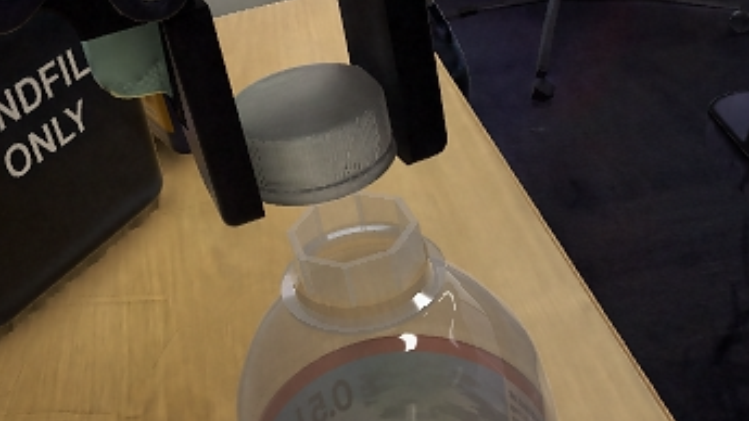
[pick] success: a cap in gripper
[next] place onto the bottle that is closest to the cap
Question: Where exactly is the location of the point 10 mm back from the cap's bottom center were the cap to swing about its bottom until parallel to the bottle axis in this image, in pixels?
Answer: [303, 109]

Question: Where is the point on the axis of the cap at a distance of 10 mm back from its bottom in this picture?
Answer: [303, 109]

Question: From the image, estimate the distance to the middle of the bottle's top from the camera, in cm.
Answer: 15.4 cm

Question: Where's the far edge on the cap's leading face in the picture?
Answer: [306, 121]

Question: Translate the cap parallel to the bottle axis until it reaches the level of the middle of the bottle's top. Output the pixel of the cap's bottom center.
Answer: [327, 216]

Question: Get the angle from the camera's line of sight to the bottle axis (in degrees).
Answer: 55 degrees

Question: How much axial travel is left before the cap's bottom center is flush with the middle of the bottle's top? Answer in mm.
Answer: 12.5 mm

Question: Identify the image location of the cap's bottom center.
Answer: [314, 159]

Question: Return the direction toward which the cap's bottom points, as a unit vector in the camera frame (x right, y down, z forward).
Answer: [0.24, 0.83, 0.50]

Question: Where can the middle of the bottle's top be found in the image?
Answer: [351, 226]

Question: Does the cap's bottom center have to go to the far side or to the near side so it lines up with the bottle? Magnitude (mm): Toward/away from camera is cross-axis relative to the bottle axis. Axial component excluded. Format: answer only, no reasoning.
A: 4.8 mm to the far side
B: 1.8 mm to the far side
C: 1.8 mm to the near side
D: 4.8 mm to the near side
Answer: D

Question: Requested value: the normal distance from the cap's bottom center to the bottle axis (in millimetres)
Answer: 6.0 mm
